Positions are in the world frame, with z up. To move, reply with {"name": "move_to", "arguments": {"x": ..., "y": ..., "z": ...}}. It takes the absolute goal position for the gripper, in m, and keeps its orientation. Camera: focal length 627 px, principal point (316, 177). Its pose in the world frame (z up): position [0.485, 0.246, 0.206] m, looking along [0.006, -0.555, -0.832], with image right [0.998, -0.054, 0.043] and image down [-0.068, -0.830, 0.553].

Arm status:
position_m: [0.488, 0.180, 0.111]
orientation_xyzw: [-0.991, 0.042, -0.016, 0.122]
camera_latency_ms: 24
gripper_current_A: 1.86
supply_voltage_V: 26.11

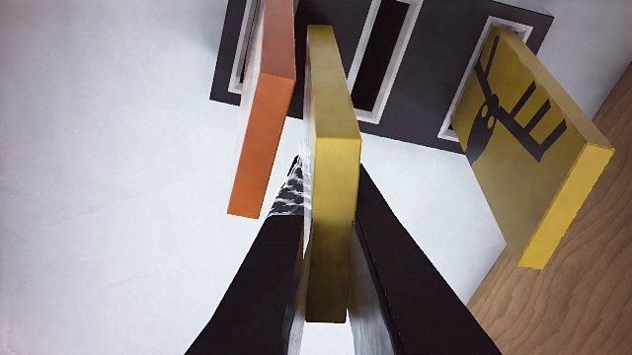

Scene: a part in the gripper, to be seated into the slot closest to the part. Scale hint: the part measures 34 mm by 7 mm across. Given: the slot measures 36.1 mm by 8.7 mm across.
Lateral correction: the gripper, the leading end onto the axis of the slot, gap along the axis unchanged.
{"name": "move_to", "arguments": {"x": 0.507, "y": 0.184, "z": 0.111}}
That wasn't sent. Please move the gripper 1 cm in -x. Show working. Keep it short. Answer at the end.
Now at [0.488, 0.180, 0.111]
Move by [-0.010, 0.000, 0.000]
x: 0.488 - 0.010 = 0.478
y: 0.180 + 0.000 = 0.180
z: 0.111 + 0.000 = 0.111
So: {"name": "move_to", "arguments": {"x": 0.478, "y": 0.180, "z": 0.111}}
